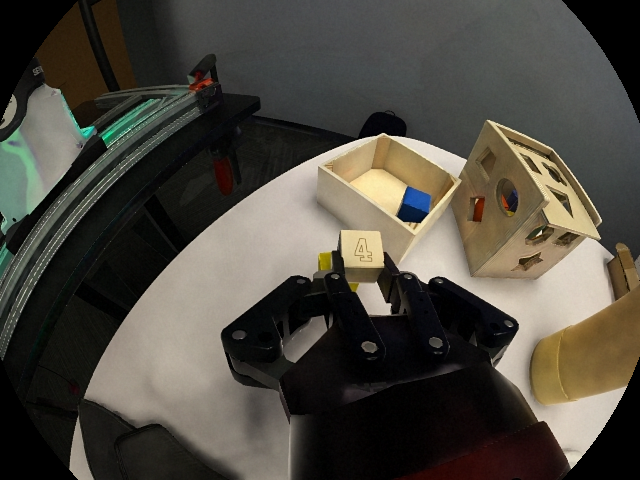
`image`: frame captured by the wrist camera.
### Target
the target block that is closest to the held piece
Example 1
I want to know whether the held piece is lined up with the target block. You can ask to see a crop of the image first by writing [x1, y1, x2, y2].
[280, 200, 410, 330]
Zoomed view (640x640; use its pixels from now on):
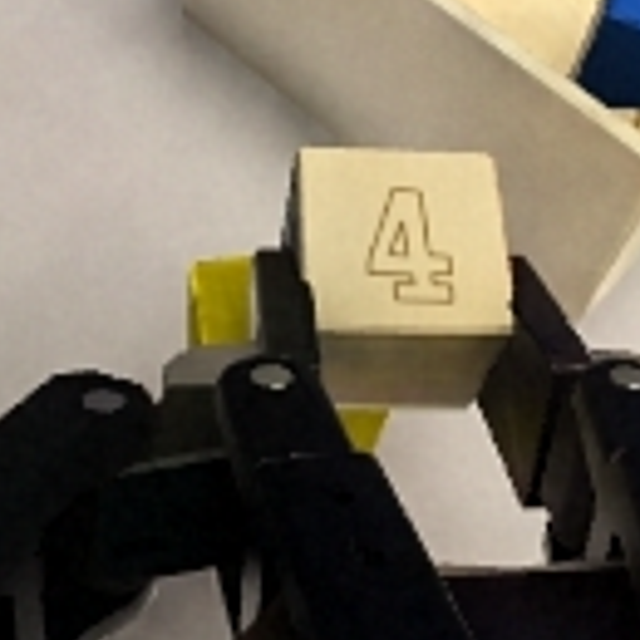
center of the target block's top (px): (292, 327)
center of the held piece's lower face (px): (373, 326)
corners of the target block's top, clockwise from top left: (188, 258), (361, 239), (401, 399), (214, 423)
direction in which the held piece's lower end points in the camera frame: [-0.03, 0.54, 0.84]
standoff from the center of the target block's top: 0.0056 m
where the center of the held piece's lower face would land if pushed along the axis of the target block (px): (367, 342)
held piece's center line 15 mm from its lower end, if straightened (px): (388, 278)
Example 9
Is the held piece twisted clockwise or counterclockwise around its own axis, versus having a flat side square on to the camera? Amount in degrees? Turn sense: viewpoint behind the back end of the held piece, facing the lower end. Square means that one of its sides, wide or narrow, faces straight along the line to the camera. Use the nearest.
21° counterclockwise
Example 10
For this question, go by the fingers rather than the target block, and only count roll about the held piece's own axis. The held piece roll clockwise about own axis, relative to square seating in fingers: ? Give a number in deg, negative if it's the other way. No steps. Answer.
0
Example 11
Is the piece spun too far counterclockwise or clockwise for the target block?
Clockwise
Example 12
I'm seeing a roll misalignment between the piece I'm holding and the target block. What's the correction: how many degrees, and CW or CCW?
9° CCW
